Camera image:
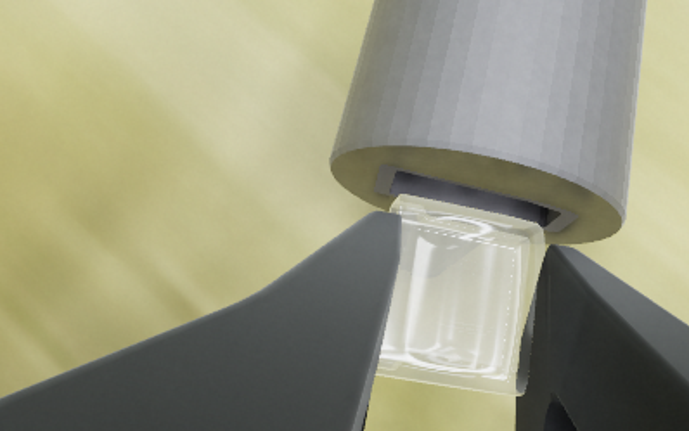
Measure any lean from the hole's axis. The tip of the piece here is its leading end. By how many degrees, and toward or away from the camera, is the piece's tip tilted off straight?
2 degrees, toward the camera.

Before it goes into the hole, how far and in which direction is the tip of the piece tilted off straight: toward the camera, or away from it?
2° toward the camera

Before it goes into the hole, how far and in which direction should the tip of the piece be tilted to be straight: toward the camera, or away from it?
2° away from the camera

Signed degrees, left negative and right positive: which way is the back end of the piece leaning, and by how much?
+3°

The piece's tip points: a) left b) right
a

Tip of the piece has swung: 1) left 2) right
1

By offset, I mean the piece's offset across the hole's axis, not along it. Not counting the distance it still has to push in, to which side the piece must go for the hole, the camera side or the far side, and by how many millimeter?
To the far side, 1.5 mm.

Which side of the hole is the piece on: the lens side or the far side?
the lens side
